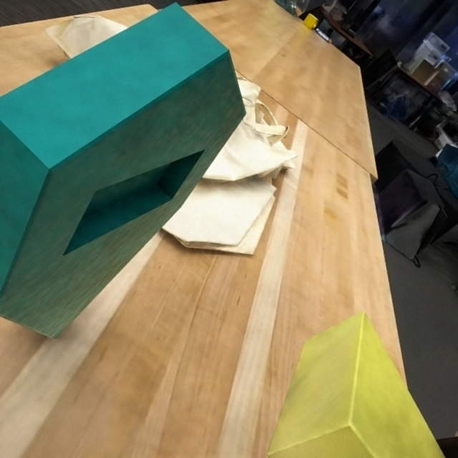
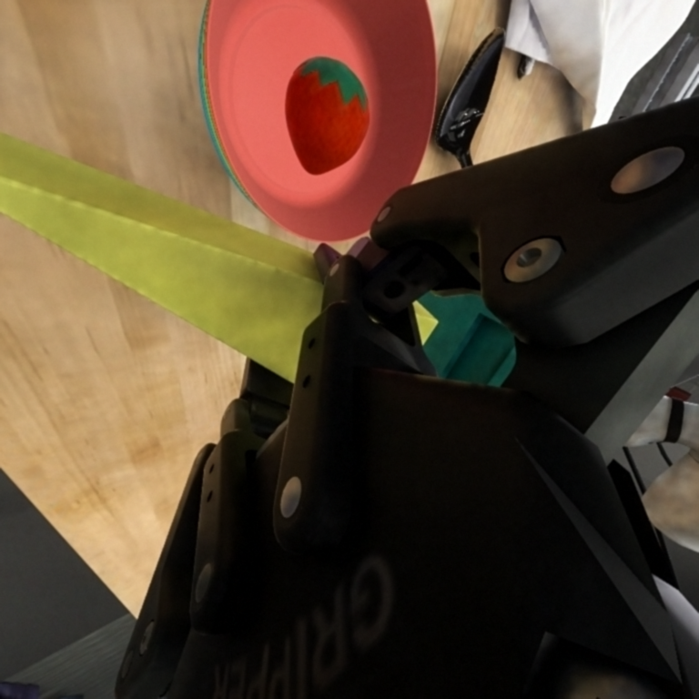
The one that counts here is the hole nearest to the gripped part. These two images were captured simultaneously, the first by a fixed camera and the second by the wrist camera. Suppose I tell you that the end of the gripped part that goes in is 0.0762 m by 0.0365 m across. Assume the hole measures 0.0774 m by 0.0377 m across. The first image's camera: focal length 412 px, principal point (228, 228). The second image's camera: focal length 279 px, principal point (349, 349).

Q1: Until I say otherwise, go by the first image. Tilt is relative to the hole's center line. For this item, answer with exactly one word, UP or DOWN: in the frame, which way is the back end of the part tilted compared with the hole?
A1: DOWN
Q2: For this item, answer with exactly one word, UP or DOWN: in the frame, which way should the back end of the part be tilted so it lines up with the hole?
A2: UP
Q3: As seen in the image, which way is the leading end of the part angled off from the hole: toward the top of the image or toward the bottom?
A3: top
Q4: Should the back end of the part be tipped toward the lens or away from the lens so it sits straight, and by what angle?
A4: Toward the lens, 8°
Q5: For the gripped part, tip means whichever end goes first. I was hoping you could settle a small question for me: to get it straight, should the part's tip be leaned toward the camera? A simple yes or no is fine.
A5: No
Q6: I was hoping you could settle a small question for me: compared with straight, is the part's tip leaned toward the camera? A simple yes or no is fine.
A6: Yes
